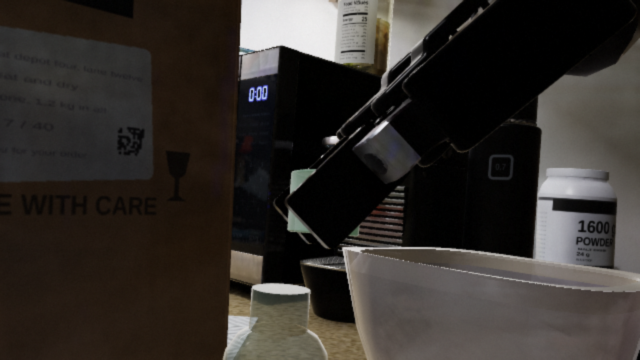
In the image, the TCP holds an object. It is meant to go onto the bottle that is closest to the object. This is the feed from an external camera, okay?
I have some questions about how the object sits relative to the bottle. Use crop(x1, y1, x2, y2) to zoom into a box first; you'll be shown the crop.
crop(210, 160, 400, 350)
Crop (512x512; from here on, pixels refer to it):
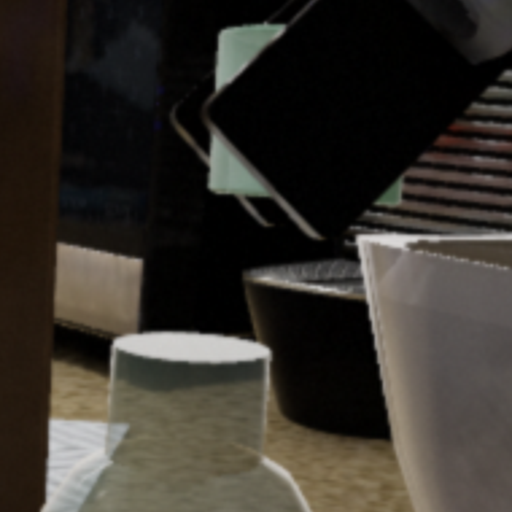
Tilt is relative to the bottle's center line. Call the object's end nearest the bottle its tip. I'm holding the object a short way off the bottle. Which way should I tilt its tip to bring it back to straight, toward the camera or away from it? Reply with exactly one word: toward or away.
away
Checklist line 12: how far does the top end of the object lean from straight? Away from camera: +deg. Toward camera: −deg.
4.5°
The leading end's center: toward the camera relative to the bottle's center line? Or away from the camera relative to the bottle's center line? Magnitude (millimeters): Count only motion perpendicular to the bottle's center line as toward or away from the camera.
Away, 7.9 mm
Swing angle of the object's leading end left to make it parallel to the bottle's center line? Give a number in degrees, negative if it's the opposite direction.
-0.3
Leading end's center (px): [304, 198]
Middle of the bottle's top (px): [191, 346]
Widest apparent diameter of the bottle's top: 159 px
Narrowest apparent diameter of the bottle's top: 28 px
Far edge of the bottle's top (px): [195, 333]
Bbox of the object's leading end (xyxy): [208, 191, 400, 205]
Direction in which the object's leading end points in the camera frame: [-0.07, 0.99, -0.11]
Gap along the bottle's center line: 18.1 mm
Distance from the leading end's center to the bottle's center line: 14.9 mm
